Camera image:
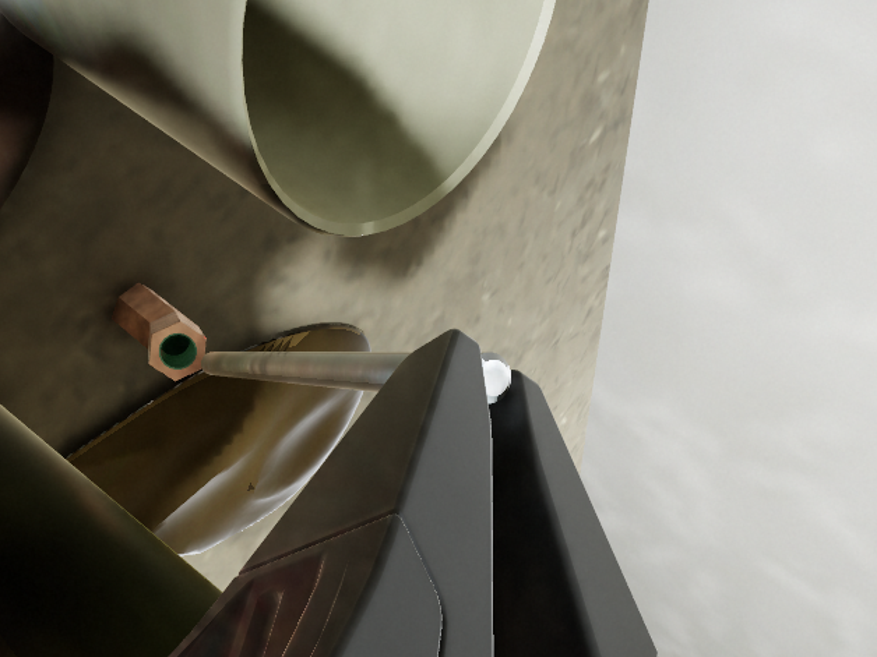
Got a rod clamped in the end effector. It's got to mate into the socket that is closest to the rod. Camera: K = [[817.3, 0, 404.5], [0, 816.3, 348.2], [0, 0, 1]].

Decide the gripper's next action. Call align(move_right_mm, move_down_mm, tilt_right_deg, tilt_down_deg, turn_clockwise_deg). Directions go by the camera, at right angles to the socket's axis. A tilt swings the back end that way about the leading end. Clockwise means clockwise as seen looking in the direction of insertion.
align(-8.5, -3.4, -9, 7, 0)
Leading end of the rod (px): (211, 363)
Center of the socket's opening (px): (177, 351)
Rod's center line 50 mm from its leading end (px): (268, 366)
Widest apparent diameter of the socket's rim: 34 px
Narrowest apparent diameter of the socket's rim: 33 px
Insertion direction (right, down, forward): [-0.31, -0.12, 0.94]
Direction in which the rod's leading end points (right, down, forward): [-0.45, 0.00, 0.89]
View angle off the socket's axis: 8 degrees
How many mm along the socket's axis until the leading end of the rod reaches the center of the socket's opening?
Hard to tell when looking along the axis: about 0 to 10 mm. A look from the side would help.
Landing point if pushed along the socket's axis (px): (211, 362)
